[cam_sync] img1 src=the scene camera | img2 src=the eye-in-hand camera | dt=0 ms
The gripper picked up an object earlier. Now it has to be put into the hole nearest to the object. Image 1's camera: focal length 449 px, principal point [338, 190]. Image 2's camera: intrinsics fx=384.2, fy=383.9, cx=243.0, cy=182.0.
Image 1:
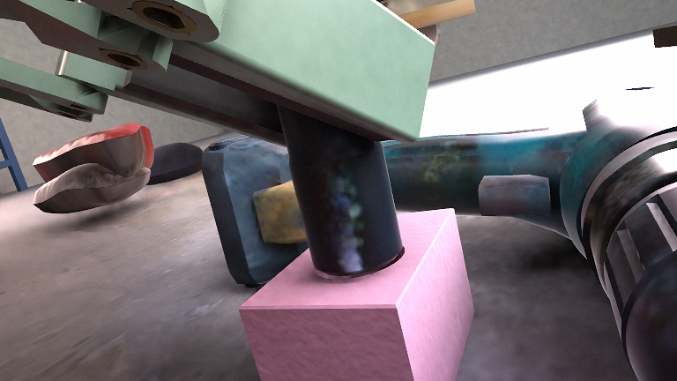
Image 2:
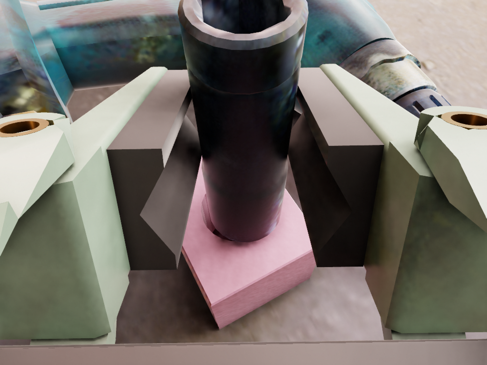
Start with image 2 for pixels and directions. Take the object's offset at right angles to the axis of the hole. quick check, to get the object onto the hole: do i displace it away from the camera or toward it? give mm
away from the camera, 2.3 mm
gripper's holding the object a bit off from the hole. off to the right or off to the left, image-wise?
to the right
